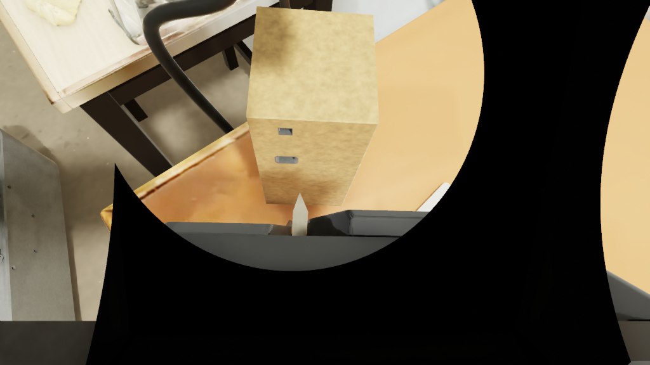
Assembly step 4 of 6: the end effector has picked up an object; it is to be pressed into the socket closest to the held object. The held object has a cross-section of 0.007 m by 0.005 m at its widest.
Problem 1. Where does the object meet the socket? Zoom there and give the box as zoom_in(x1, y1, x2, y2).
zoom_in(250, 140, 360, 250)
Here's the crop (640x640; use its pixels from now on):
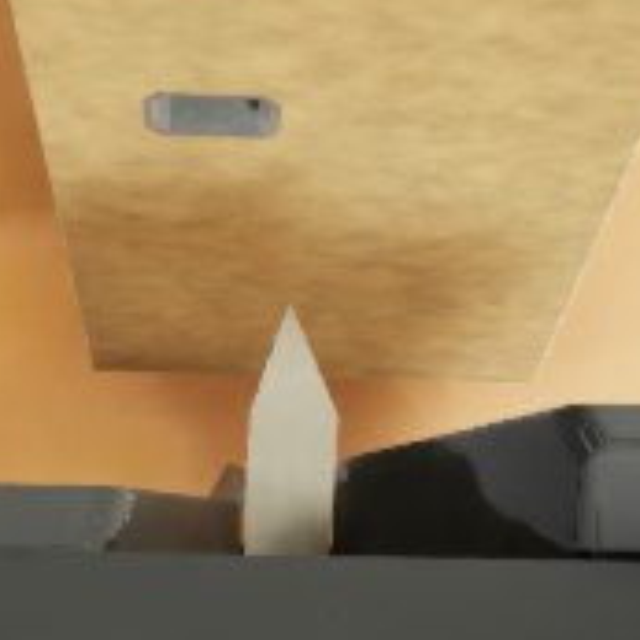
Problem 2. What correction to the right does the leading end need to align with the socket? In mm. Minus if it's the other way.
-6
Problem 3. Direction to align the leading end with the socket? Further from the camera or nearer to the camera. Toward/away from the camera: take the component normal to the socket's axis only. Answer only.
nearer
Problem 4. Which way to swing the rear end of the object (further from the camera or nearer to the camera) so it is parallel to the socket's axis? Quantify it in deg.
0°
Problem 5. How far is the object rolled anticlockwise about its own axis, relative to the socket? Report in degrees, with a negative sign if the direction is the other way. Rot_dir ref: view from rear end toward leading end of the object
-8
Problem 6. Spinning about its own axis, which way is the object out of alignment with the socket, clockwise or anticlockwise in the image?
It's out clockwise.
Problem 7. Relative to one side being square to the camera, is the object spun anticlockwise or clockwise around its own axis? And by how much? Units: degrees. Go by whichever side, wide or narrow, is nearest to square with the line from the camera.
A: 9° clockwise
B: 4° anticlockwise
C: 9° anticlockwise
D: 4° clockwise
A
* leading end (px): [290, 304]
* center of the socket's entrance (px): [212, 115]
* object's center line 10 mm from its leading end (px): [286, 444]
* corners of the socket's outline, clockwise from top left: [151, 95], [271, 99], [270, 135], [155, 131]
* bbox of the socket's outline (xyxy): [151, 95, 271, 135]
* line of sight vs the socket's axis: 66°
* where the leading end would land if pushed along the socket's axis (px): [295, 136]
